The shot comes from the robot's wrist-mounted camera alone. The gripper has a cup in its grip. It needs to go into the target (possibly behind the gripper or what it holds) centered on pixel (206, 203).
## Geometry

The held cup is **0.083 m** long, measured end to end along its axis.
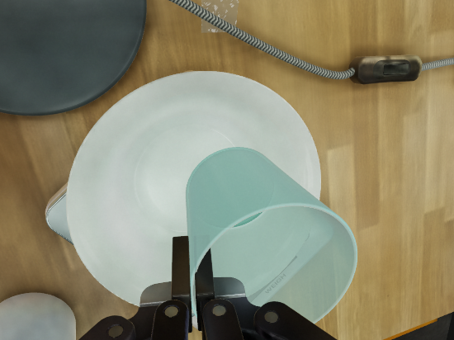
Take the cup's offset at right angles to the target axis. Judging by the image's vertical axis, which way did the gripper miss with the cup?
Up
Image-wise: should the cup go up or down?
Down
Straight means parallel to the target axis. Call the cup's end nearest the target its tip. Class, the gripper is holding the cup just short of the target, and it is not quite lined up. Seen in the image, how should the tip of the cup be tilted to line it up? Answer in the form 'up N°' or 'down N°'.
down 8°
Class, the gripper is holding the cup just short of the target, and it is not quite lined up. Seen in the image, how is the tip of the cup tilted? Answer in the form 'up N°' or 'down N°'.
up 8°
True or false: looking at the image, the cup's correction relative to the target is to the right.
False
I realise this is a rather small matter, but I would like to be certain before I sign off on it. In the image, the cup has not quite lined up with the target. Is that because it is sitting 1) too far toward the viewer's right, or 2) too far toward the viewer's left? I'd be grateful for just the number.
1
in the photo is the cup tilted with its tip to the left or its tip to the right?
right
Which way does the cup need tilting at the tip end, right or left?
Left
